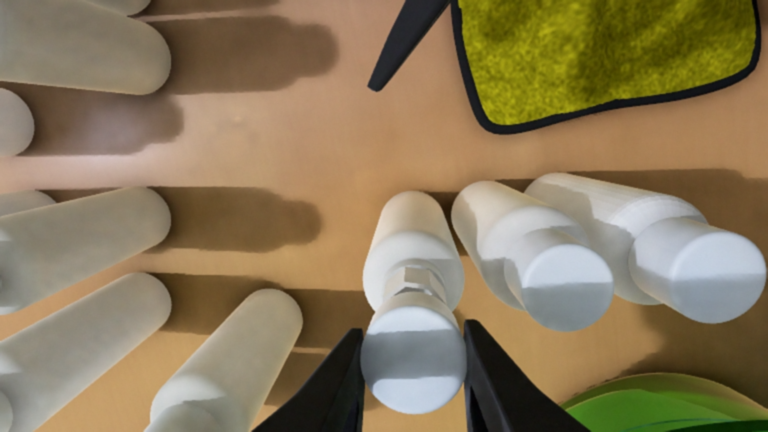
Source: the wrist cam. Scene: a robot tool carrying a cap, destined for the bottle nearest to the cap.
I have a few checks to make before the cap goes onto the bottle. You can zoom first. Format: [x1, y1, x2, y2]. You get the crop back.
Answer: [320, 242, 510, 432]
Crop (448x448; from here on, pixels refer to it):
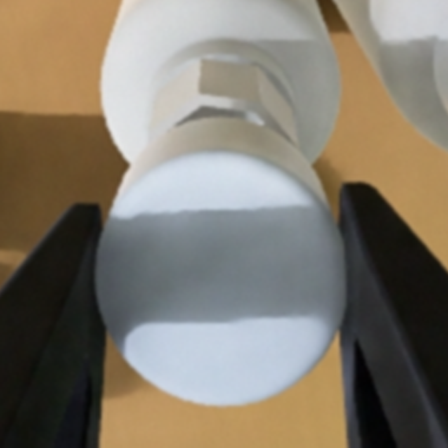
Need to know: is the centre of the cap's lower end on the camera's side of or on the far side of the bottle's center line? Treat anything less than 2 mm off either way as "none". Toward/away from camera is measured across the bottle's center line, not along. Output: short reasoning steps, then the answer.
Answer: Leading end at (221, 224), bottle at (221, 169)
Gap along the axis ≈ 8.8 mm
Pushed straight on, it lands at (220, 192)
Its miss has a component of 22.9 px away from the camera
Scale that way ≈ 7.53 px/mm
Offset = 22.9 / 7.53 = 3.0 mm
Answer: far side
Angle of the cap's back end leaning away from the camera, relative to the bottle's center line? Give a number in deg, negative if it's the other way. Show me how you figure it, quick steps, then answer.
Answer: If it were straight, the cap would be seen about 26° from end-on
It's seen about 13° from end-on
Its back end leans 26 - 13 = 13° towards the camera, so its leading end points away from the camera
Answer: -13
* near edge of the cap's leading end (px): (219, 116)
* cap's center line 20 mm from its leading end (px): (220, 272)
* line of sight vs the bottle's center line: 23°
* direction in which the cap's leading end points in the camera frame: [0.07, 0.03, 1.00]
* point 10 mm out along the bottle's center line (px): (221, 204)
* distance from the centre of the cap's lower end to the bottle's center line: 3.0 mm
